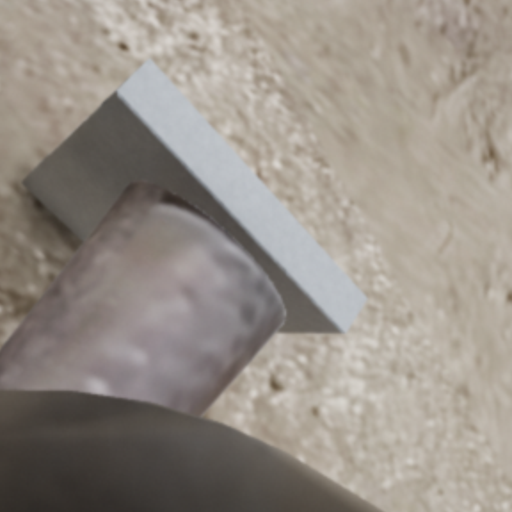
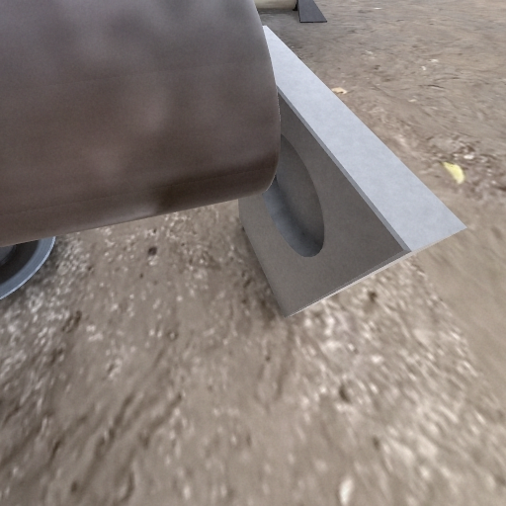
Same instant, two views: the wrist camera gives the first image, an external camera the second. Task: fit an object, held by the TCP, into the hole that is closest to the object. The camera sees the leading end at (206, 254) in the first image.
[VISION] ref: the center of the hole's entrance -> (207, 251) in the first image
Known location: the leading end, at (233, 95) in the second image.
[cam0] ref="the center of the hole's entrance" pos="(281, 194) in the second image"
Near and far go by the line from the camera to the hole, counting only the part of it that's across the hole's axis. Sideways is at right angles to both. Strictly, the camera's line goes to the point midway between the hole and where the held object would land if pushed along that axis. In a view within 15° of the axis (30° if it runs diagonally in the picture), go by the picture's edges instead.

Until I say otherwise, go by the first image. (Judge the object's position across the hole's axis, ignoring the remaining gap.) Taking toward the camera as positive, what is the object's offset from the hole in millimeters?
34 mm
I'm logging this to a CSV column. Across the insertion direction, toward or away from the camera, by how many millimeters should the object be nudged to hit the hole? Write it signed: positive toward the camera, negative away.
-34
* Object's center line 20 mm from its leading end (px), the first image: (161, 309)
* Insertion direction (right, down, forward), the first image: [0.57, -0.72, 0.39]
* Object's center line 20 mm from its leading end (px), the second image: (153, 111)
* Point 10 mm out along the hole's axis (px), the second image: (258, 201)
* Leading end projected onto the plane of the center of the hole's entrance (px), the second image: (286, 86)
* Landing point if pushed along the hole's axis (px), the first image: (237, 214)
